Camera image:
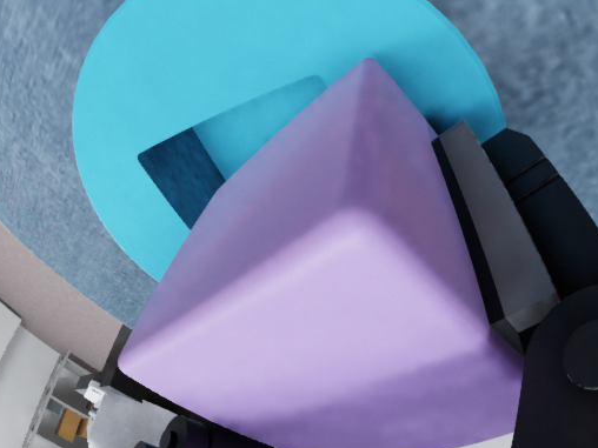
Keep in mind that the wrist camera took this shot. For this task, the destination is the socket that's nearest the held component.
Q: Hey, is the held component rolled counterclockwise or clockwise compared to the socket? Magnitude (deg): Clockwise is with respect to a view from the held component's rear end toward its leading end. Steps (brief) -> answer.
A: Across its leading end, its midline runs from [289, 251] to [447, 147]
Matched to the socket, that would run from [269, 229] to [462, 178]
So it's rolled about 21° counterclockwise
Answer: 21° counterclockwise
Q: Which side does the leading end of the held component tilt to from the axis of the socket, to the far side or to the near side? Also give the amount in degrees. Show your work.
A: If it were straight, the held component would be seen about 39° from end-on
It's seen about 36° from end-on
Its rear end leans 39 - 36 = 3° to the near side, so its leading end points to the far side
Answer: 3° to the far side
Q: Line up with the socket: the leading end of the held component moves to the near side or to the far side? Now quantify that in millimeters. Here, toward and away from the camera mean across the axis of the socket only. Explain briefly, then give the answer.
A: Leading end at [359, 205], socket at [267, 209]
Gap along the axis ≈ 4.4 mm
Pushed straight in, it lands at [359, 194]
Its miss has a component of 31.2 px to the near side
Scale that way ≈ 3.05 px/mm
Offset = 31.2 / 3.05 = 10.2 mm
Answer: 10.2 mm to the far side
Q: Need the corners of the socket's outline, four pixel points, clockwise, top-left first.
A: [134, 155], [319, 71], [397, 257], [240, 289]
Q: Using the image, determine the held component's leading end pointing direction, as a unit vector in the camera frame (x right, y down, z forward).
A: [0.09, -0.56, 0.82]
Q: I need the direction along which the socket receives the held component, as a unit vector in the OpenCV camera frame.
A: [0.05, -0.61, 0.79]
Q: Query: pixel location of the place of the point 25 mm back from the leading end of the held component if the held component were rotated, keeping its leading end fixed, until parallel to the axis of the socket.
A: [358, 290]
